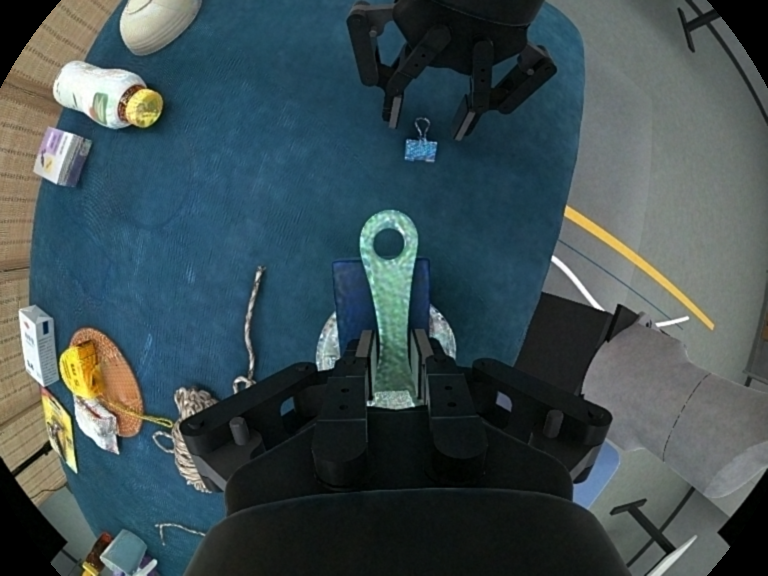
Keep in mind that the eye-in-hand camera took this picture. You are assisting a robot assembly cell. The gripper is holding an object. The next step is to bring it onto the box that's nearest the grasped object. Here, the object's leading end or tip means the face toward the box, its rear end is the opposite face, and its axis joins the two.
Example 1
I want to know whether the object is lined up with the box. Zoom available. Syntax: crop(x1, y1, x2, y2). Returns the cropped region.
crop(90, 80, 560, 550)
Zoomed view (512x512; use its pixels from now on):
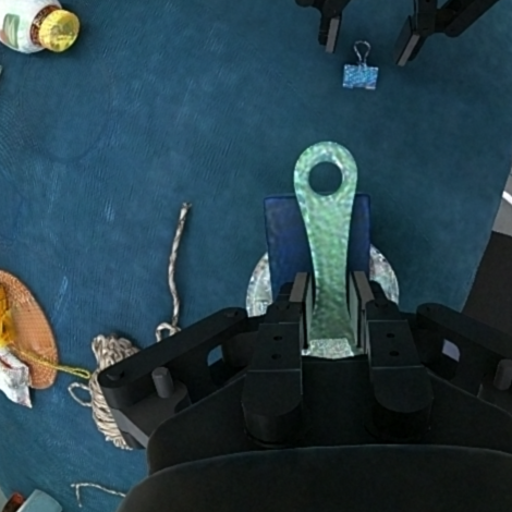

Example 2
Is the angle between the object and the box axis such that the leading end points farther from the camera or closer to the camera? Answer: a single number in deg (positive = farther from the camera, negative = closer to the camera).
2

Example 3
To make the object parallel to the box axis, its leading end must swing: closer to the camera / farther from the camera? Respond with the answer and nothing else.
Closer

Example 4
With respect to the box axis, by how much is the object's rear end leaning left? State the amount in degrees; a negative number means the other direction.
1

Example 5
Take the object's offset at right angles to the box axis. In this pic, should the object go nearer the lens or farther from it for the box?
Farther

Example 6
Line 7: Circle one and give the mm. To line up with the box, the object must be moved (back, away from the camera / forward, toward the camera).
Back, away from the camera, 20.5 mm

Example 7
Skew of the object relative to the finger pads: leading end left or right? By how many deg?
Left, 3°

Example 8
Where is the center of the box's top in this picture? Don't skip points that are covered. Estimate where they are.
(323, 339)

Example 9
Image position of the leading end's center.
(330, 306)

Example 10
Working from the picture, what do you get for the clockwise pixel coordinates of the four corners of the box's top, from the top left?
(261, 197), (370, 191), (368, 433), (287, 440)

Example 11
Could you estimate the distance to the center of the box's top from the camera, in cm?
17.9 cm

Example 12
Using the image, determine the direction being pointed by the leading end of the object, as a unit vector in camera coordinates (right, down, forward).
[-0.04, -0.13, 0.99]

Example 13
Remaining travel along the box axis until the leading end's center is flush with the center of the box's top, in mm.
4.1 mm

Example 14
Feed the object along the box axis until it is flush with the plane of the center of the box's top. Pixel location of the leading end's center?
(329, 303)
